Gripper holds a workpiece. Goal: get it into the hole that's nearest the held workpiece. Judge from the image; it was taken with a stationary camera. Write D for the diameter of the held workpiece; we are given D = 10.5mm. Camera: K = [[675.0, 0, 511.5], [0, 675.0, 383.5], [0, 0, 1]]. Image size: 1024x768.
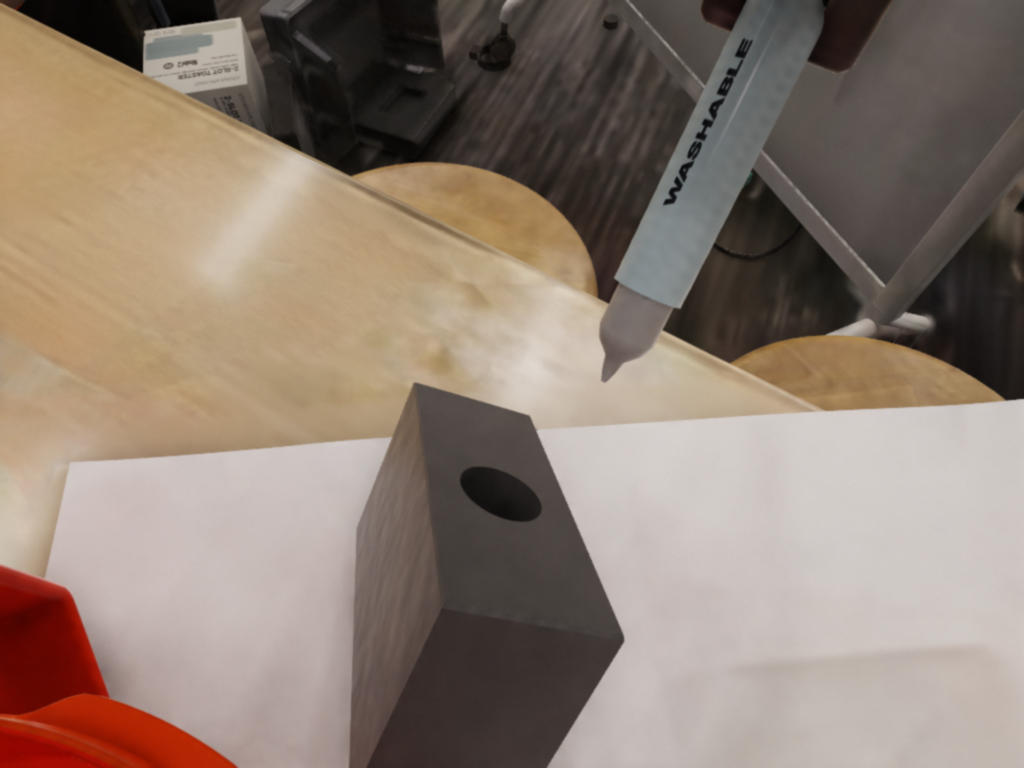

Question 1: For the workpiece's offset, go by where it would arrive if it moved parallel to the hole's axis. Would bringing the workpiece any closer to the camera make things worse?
Yes
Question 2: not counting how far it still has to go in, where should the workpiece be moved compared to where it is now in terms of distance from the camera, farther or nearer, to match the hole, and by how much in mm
farther, 7.0 mm
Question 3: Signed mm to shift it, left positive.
6.9 mm
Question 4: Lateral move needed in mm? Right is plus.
-6.9 mm
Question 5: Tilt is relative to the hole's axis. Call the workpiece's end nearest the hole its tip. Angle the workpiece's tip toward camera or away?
away
